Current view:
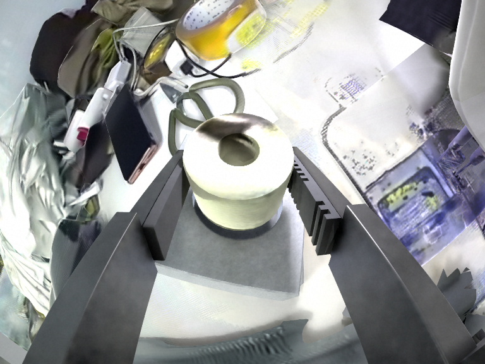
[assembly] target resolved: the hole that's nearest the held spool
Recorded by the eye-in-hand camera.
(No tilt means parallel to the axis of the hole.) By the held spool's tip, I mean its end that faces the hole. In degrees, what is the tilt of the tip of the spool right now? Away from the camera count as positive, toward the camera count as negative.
+4°
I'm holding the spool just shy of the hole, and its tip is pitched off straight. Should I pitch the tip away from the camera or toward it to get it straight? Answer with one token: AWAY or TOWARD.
TOWARD
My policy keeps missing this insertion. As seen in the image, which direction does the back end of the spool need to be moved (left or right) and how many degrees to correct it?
Right, 5 degrees
